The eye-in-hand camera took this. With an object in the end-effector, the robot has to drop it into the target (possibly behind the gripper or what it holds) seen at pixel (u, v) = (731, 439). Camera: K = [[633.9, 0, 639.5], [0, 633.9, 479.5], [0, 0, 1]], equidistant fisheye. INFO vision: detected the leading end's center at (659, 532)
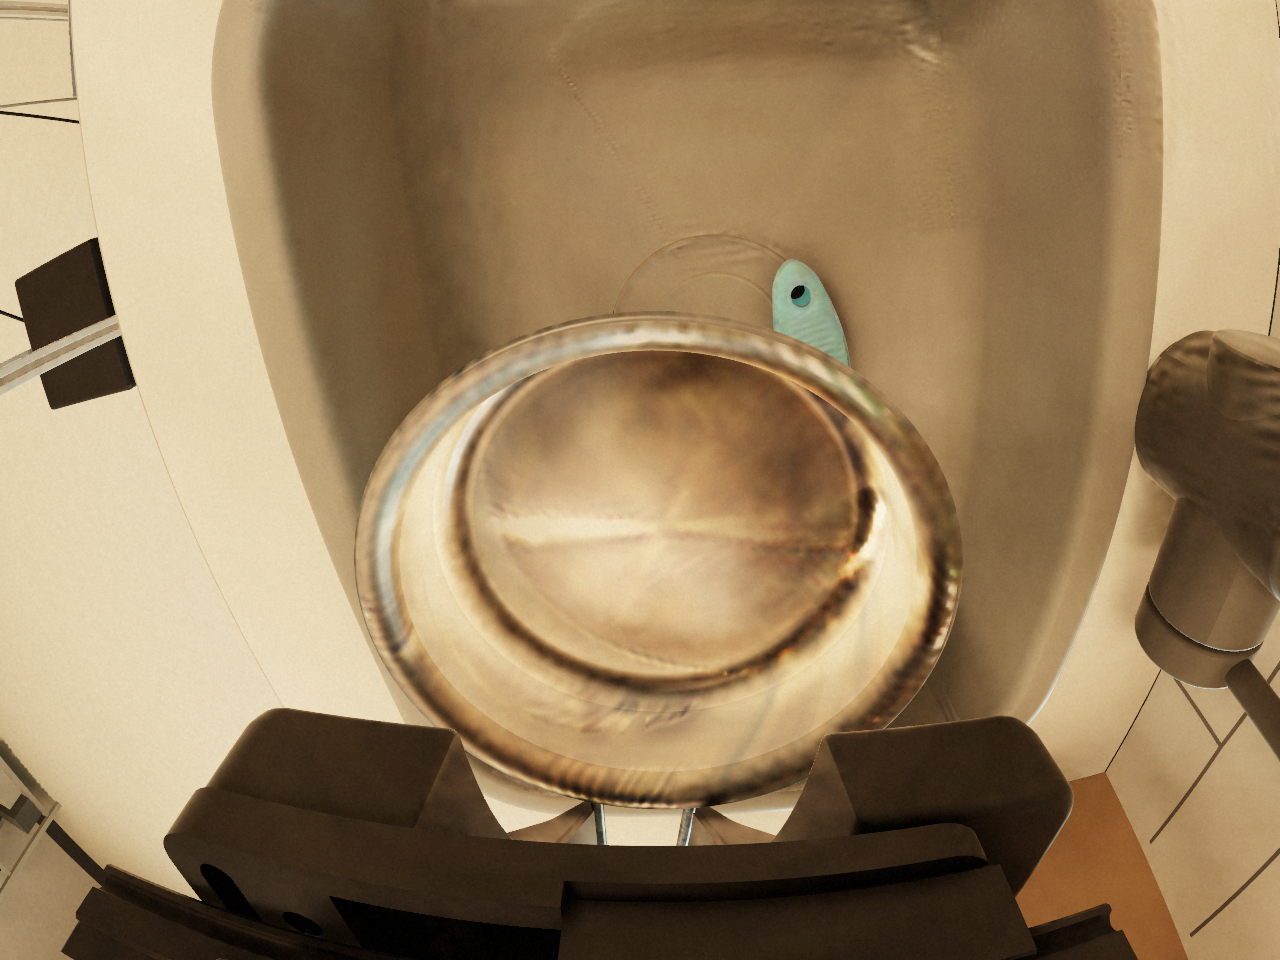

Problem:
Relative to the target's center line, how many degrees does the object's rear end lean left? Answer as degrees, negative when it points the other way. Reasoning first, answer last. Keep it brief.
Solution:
Leading end at (659, 532)
30 mm back along its center line: (650, 633)
If it were straight, that would be at (653, 634)
The difference has a component of 2.2 px left
At about 6.42 px/mm, that's 2.2 / 6.42 = 0.3 mm
Its rear end leans asin(0.3 / 30) = 1° that way, so its leading end points right
Answer: 1
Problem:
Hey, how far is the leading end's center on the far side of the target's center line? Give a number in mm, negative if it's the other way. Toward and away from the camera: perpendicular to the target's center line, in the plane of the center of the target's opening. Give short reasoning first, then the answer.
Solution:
Leading end at (659, 532), target at (731, 439)
Gap along the axis ≈ 0.6 mm
Pushed straight in, it lands at (659, 530)
Its miss has a component of 88.1 px farther from the camera
Scale that way ≈ 4.69 px/mm
Offset = 88.1 / 4.69 = 18.8 mm
Answer: 18.8
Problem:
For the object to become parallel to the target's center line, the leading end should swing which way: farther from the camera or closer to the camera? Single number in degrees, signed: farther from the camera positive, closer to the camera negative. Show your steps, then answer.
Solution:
If it were straight, the object would be seen about 32° from end-on
It's seen about 32° from end-on
Its rear end leans 32 - 32 = 0°
Answer: 0
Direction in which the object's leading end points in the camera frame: [0.07, -0.46, 0.89]
